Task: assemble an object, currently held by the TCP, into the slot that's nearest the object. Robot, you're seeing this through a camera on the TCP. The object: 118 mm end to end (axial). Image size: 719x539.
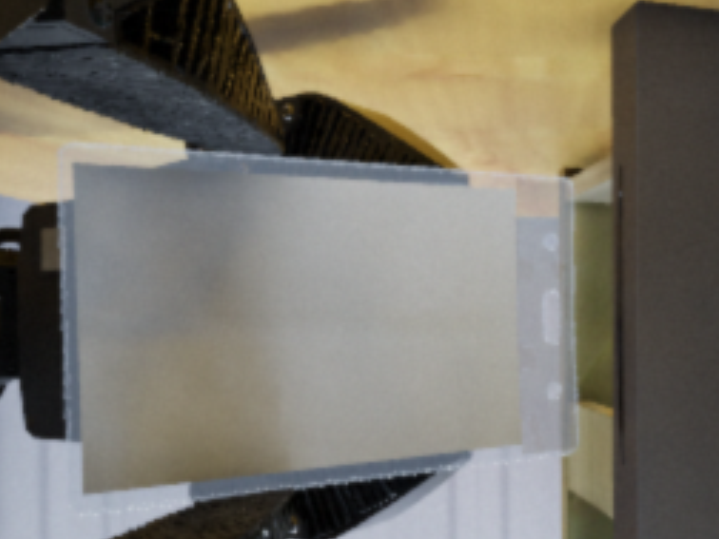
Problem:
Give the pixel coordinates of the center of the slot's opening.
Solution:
(620, 314)

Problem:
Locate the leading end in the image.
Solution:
(575, 315)

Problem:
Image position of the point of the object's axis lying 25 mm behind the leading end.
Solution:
(491, 318)

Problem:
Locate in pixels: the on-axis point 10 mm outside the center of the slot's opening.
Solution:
(589, 314)

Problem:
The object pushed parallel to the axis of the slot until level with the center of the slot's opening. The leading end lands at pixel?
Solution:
(647, 315)

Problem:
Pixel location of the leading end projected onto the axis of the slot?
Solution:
(553, 315)

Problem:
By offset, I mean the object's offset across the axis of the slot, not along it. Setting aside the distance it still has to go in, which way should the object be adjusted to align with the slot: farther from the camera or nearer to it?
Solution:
Farther

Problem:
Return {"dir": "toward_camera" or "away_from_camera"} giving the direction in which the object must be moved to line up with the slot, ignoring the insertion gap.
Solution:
{"dir": "away_from_camera"}

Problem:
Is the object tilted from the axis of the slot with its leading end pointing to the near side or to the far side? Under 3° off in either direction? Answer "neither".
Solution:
far side

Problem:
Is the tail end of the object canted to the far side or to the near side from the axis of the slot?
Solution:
near side
